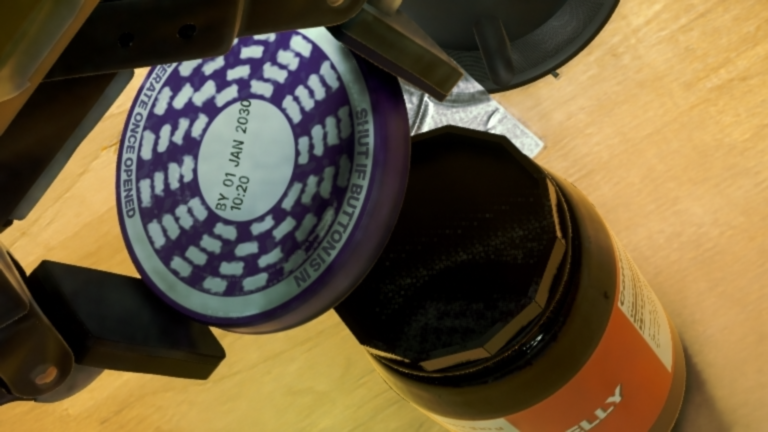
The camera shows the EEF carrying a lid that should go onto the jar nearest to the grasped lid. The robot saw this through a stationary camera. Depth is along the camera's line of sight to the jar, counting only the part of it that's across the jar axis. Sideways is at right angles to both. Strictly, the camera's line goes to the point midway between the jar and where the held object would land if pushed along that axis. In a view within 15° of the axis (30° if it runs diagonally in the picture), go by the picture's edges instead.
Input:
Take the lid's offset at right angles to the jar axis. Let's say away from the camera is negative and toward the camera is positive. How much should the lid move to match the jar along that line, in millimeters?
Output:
+5 mm
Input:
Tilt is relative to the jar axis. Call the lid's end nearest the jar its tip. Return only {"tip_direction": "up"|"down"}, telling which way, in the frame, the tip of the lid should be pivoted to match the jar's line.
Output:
{"tip_direction": "down"}
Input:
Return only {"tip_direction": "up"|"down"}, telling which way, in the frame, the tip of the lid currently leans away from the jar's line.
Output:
{"tip_direction": "up"}
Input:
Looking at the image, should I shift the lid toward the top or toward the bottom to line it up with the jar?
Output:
Shift it toward the top of the image.
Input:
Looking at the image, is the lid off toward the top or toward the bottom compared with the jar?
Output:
It's off toward the bottom of the image.
